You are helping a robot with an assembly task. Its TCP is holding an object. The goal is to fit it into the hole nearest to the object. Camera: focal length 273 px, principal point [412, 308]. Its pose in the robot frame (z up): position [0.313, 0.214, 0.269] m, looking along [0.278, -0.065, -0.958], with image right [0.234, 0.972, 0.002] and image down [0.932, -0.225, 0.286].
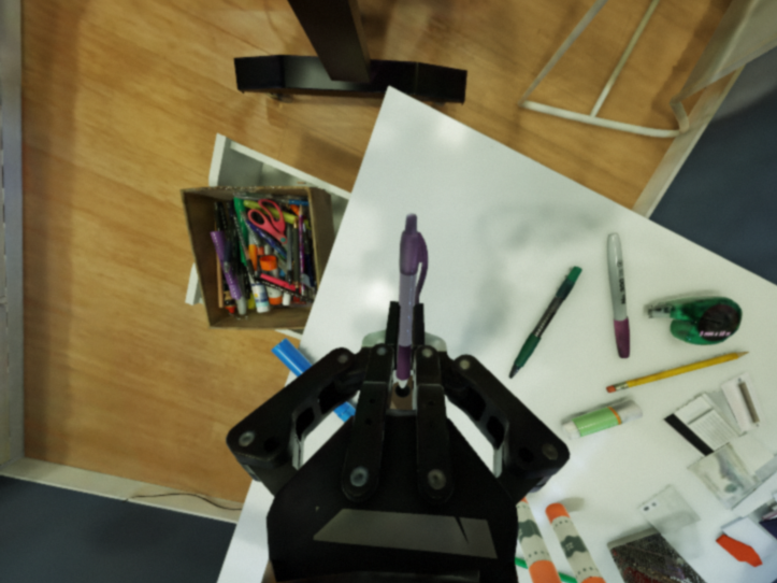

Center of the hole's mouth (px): [402, 390]
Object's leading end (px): [402, 386]
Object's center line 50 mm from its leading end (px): [404, 344]
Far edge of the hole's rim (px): [403, 384]
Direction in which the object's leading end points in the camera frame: [-0.06, 0.77, 0.64]
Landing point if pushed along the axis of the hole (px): [402, 395]
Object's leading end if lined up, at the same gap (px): [403, 380]
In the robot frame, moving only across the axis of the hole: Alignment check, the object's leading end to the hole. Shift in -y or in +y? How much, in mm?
+y, 1.0 mm
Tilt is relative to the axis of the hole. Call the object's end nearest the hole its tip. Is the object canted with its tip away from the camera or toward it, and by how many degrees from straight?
Tip toward the camera, 2.2°
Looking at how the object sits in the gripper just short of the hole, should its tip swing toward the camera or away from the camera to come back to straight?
Its tip should swing 2.2° away from the camera.
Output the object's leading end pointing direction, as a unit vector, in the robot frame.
[0.88, -0.27, -0.39]
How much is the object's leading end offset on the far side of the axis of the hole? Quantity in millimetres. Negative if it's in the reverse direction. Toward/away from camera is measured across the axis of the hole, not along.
-5.2
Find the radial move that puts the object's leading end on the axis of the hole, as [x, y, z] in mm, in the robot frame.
[-2.0, 1.0, -4.7]
